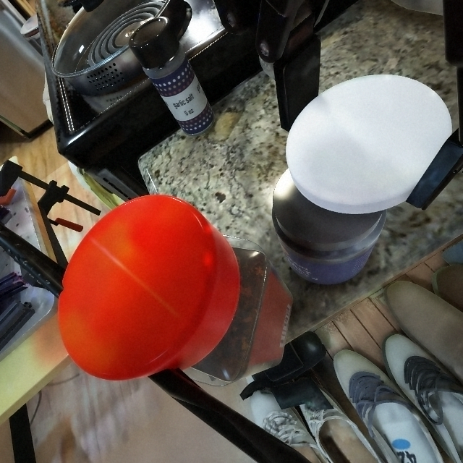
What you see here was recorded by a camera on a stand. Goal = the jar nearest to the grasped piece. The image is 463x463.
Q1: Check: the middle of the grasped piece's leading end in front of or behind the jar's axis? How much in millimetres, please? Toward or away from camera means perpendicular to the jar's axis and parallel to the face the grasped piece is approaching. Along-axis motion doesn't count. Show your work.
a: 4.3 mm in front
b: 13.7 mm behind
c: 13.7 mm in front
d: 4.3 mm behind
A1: Lower end at (357, 150), jar at (325, 193)
Gap along the axis ≈ 17.6 mm
Pushed straight on, it lands at (354, 172)
Its miss has a component of 21.3 px away from the viewer
Scale that way ≈ 1.55 px/mm
Offset = 21.3 / 1.55 = 13.7 mm
=> b

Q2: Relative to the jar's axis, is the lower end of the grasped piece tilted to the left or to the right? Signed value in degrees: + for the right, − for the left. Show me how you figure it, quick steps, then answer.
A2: Lower end at (357, 150)
10 mm back along its center line: (358, 137)
If it were straight, that would be at (359, 134)
The difference has a component of 1.0 px to the left
At about 2.5 px/mm, that's 1.0 / 2.5 = 0.4 mm
Its top leans asin(0.4 / 10) = 2° that way, so its lower end points to the right
=> 2

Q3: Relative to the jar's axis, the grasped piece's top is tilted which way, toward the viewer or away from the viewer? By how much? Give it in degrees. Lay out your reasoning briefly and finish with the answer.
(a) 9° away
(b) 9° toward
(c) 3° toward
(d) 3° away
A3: Lower end at (357, 150)
10 mm back along its center line: (358, 137)
If it were straight, that would be at (359, 134)
The difference has a component of 2.6 px toward the viewer
At about 1.73 px/mm, that's 2.6 / 1.73 = 1.5 mm
Its top leans asin(1.5 / 10) = 9° that way, so its lower end points away from the viewer
=> b

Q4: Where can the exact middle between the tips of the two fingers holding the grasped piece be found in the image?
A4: (354, 157)

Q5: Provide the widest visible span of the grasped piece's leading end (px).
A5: 157

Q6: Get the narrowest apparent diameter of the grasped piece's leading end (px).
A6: 119

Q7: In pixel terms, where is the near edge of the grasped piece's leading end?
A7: (353, 214)
